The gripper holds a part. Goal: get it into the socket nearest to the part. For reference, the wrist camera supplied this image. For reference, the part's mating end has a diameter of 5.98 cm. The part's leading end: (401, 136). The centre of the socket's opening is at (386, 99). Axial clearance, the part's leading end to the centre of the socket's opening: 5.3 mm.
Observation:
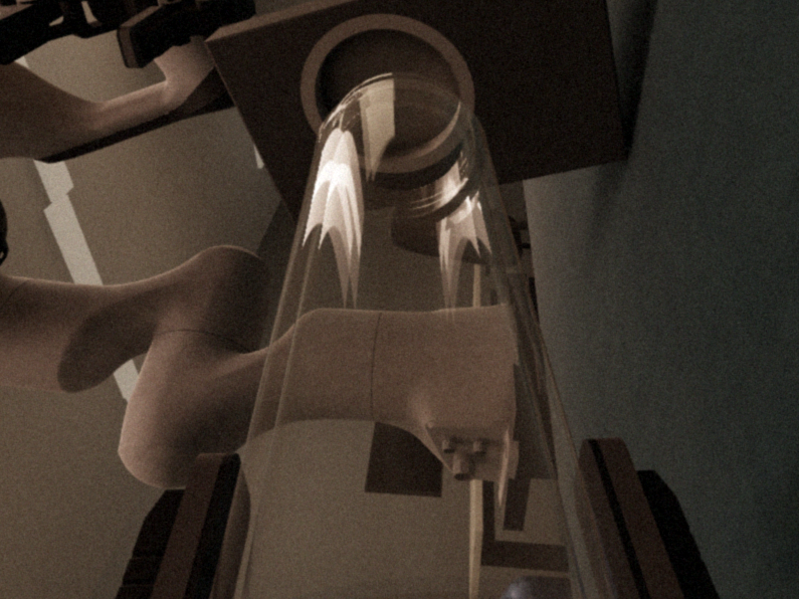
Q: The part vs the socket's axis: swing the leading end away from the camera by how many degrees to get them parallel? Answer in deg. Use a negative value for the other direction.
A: -3

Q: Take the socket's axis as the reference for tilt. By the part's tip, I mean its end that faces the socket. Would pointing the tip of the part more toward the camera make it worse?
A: No

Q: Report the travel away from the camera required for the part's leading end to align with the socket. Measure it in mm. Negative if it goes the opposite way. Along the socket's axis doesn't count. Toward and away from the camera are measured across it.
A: -12.4

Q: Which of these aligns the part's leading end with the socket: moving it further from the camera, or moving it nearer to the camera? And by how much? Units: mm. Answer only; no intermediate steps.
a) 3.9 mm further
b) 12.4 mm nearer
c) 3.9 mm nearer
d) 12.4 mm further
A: b

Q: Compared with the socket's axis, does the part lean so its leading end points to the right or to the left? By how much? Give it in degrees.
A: 6 degrees left
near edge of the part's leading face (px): (417, 73)
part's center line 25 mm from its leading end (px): (402, 167)
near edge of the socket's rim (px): (403, 31)
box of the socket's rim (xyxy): [315, 28, 460, 161]
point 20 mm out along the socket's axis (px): (380, 121)
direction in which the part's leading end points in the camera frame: [-0.04, -0.49, 0.87]
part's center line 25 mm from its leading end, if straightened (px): (394, 168)
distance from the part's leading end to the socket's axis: 15.6 mm
